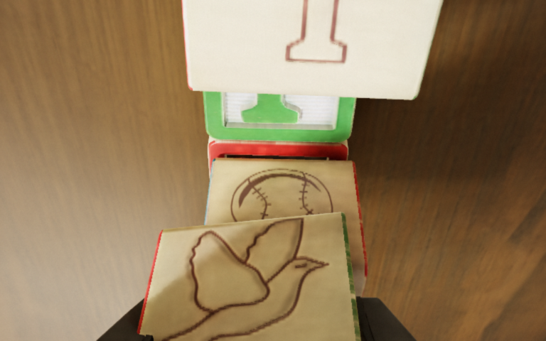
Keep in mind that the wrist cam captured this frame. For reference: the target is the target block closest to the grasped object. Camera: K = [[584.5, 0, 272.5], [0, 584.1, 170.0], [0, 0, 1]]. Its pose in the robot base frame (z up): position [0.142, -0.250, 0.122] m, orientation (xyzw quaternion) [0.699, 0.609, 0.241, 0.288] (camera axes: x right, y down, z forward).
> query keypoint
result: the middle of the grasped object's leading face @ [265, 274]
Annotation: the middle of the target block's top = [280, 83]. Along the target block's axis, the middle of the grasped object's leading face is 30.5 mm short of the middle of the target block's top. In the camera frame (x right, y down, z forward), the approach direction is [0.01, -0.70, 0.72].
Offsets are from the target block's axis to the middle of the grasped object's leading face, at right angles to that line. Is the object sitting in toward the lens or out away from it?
out

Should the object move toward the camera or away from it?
toward

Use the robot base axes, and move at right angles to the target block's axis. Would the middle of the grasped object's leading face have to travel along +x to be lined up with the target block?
no

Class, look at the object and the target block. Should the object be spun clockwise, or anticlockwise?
clockwise

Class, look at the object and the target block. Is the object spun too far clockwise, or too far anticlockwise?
anticlockwise

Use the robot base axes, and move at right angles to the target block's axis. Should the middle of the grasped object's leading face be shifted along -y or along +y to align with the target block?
+y

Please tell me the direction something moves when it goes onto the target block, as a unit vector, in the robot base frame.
[0.00, 0.00, -1.00]

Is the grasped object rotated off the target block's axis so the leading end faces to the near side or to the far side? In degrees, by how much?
far side, 5°

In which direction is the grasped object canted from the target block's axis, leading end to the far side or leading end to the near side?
far side

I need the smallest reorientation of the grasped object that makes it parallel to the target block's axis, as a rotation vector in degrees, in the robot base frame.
[1, 5, 0]
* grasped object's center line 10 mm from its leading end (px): [263, 321]
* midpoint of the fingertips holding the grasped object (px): [262, 322]
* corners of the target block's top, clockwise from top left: [195, 9], [371, 14], [350, 144], [205, 140]
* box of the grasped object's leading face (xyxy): [160, 206, 354, 330]
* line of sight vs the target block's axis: 36°
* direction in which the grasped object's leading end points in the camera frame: [0.01, -0.63, 0.77]
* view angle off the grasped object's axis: 49°
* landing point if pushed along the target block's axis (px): [268, 157]
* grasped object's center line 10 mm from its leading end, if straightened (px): [263, 324]
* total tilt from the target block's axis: 5°
